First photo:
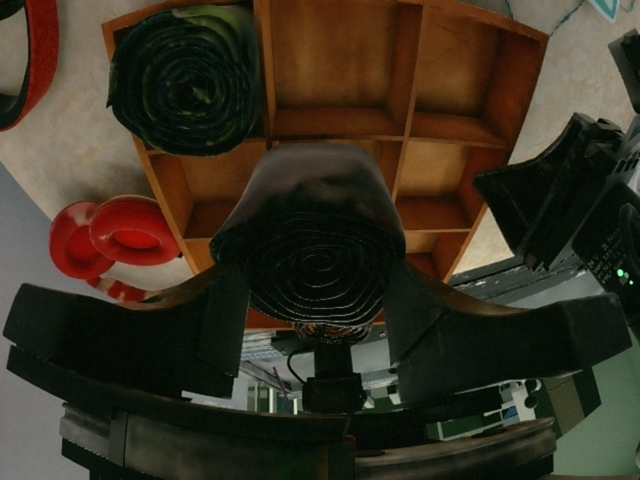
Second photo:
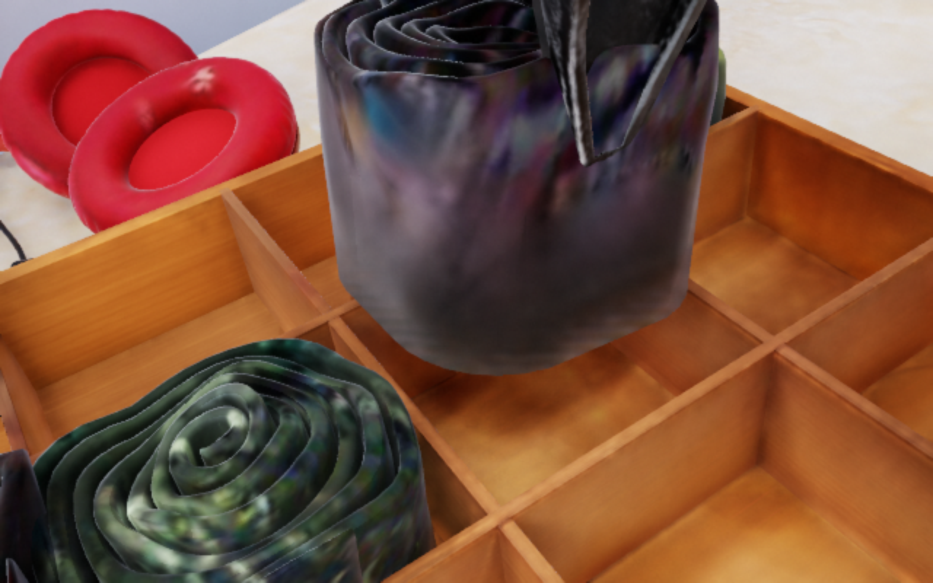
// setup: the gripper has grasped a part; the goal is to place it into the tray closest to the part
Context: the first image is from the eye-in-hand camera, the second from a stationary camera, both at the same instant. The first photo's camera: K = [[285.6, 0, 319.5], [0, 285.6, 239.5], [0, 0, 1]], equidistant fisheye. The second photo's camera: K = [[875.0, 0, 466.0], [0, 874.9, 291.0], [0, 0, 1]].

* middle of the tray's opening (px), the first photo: (336, 191)
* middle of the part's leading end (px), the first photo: (316, 200)
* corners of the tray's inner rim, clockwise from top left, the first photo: (271, 141), (403, 140), (384, 231), (282, 235)
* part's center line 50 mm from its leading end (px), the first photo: (315, 252)
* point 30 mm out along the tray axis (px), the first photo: (341, 222)
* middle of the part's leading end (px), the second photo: (509, 272)
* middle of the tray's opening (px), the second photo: (540, 327)
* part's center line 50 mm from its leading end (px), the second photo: (508, 92)
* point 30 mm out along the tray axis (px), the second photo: (533, 237)
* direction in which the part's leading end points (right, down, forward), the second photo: [0.03, 0.84, 0.54]
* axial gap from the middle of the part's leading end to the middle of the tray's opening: 10 mm
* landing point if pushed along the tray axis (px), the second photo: (512, 299)
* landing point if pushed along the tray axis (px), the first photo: (315, 191)

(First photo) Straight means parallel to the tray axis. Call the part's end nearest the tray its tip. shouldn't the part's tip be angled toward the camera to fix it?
yes

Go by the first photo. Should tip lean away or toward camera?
toward

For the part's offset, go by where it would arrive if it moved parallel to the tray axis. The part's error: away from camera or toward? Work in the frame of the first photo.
Toward the camera.

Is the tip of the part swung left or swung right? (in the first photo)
It's swung right.

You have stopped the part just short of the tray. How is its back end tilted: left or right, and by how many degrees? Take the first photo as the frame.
Left, 3°
